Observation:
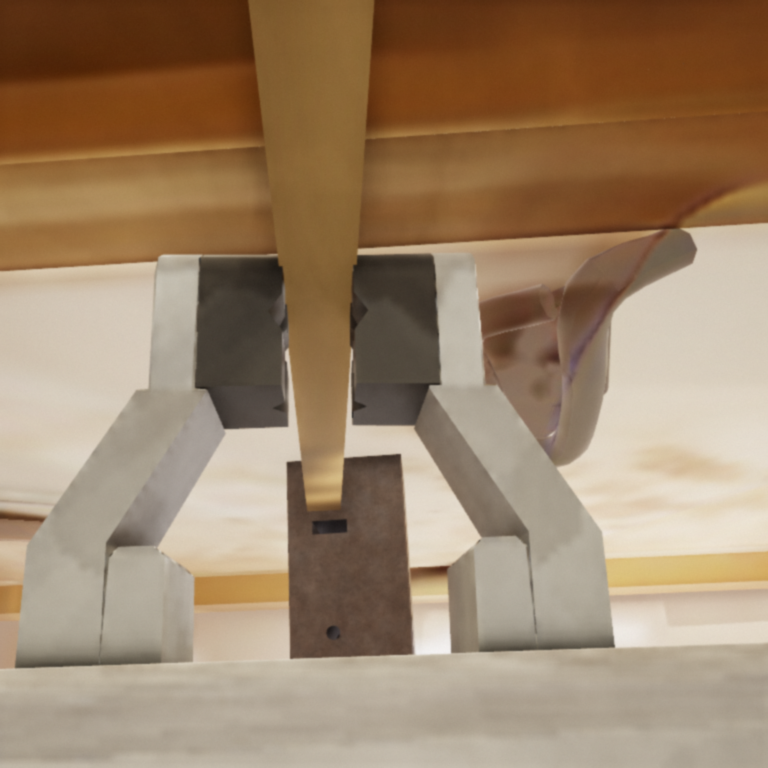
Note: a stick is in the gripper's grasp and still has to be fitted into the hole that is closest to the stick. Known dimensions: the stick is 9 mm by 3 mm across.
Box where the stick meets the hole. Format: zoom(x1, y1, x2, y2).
zoom(270, 460, 370, 560)
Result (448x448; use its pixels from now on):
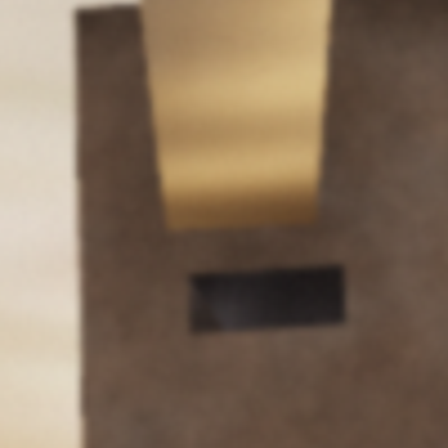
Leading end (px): [240, 202]
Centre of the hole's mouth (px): [266, 299]
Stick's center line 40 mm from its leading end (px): [236, 43]
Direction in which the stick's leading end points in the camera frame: [-0.06, 0.33, 0.94]
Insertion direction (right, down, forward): [0.05, 0.34, 0.94]
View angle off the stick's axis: 12 degrees
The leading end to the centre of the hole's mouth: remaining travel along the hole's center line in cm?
Unclear when looking along the axis: roughly 0.00 to 2.60 cm. A side view would settle it.
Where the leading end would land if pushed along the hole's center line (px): [255, 231]
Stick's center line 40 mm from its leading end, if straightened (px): [150, 35]
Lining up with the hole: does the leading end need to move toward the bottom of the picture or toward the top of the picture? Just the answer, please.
Down
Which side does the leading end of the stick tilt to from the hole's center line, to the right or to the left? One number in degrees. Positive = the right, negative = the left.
-6
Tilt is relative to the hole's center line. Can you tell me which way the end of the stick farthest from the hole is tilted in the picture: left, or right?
Right
